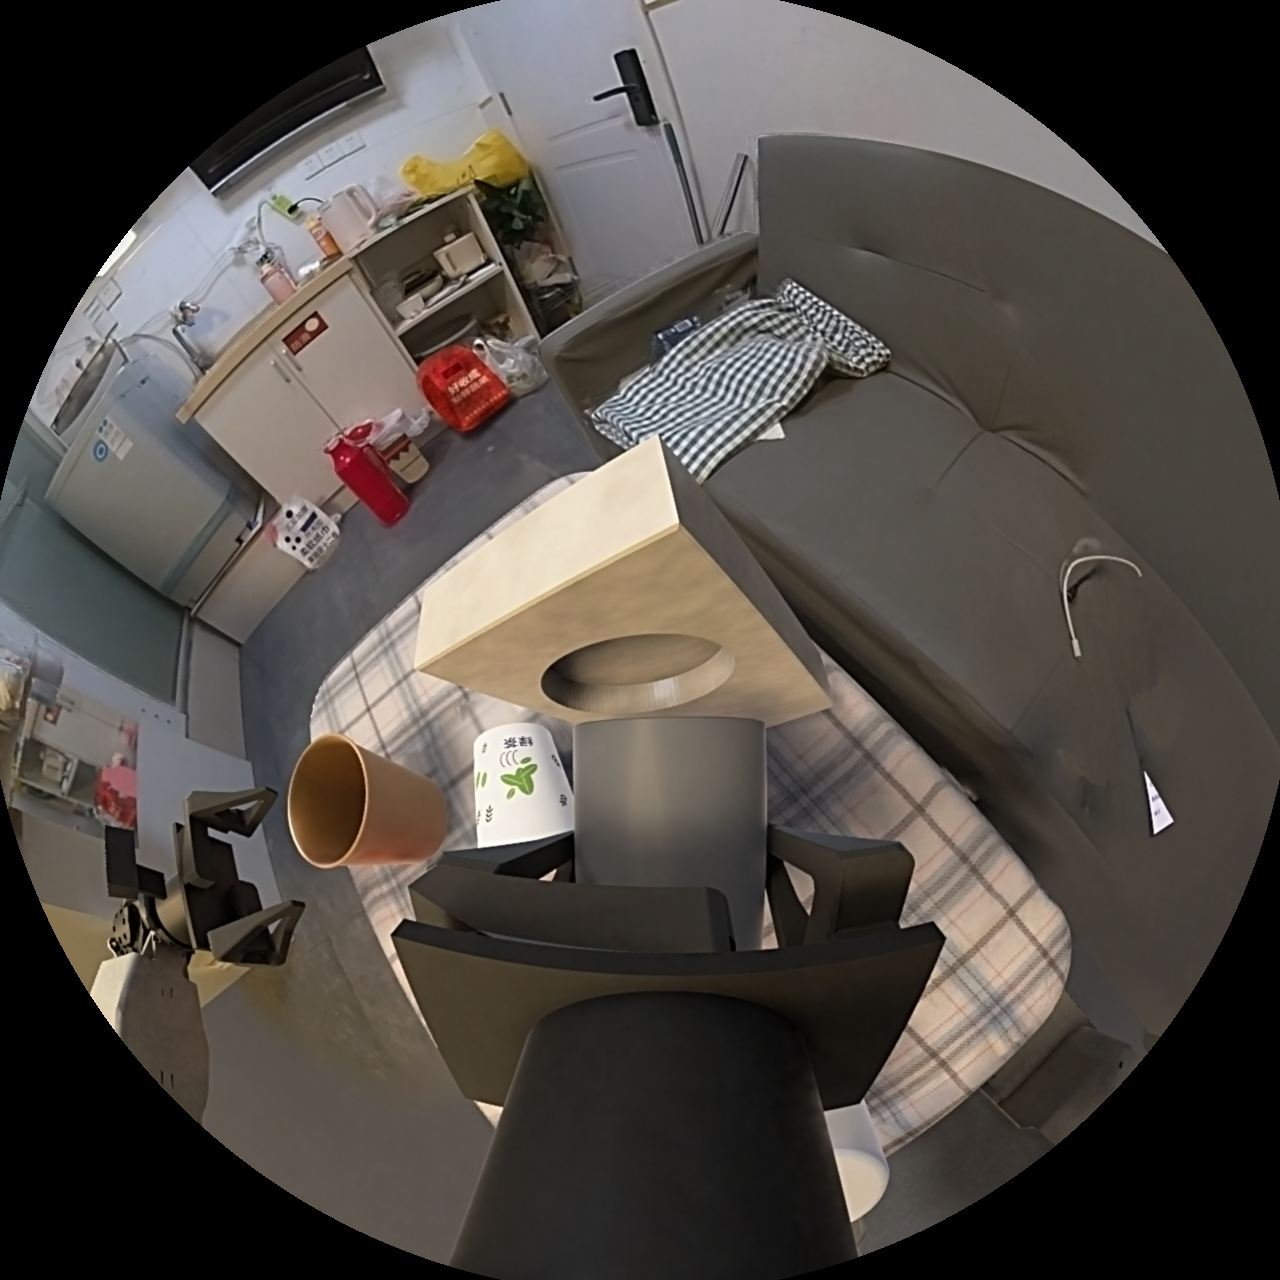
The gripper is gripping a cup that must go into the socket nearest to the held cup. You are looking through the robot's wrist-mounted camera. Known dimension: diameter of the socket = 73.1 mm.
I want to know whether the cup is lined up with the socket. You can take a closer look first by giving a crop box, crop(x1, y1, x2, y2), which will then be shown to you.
crop(450, 500, 880, 930)
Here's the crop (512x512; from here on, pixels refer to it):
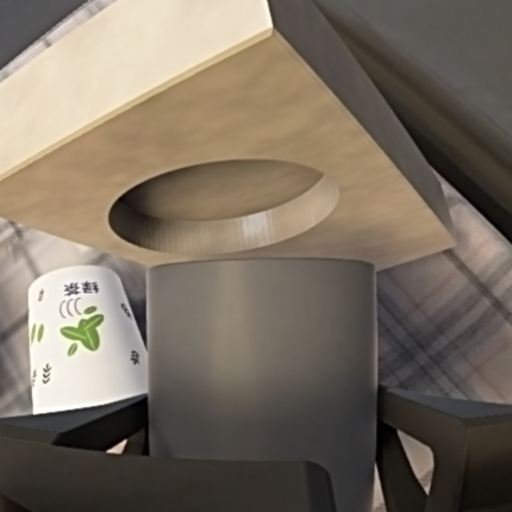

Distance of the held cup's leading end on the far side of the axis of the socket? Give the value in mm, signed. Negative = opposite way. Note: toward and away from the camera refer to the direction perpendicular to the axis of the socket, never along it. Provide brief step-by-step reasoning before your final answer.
Leading end at (261, 271), socket at (224, 215)
Gap along the axis ≈ 17.0 mm
Pushed straight in, it lands at (254, 222)
Its miss has a component of 10.2 px further from the camera
Scale that way ≈ 1.16 px/mm
Offset = 10.2 / 1.16 = 8.8 mm
=> +8.8

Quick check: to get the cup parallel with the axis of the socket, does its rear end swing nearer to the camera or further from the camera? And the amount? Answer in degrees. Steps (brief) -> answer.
If it were straight, the cup would be seen about 74° from end-on
It's seen about 85° from end-on
Its rear end leans 85 - 74 = 11° further from the camera, so its leading end points nearer to the camera
=> Nearer, 11°

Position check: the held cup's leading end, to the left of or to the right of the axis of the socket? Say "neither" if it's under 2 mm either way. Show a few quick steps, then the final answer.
Leading end at (261, 271), socket at (224, 215)
Gap along the axis ≈ 17.0 mm
Pushed straight in, it lands at (254, 222)
Its miss has a component of 28.3 px to the right
Scale that way ≈ 3.1 px/mm
Offset = 28.3 / 3.1 = 9.1 mm
=> Right

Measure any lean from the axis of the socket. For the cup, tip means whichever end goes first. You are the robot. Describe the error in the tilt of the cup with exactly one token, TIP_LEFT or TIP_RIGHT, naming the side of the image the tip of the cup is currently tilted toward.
TIP_RIGHT

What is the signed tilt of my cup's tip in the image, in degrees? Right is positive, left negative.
7°

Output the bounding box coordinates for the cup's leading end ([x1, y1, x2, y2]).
[147, 257, 375, 280]

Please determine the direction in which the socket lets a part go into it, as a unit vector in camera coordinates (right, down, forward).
[-0.11, -0.88, 0.47]

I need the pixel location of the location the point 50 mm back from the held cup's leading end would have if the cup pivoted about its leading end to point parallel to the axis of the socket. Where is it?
(283, 427)
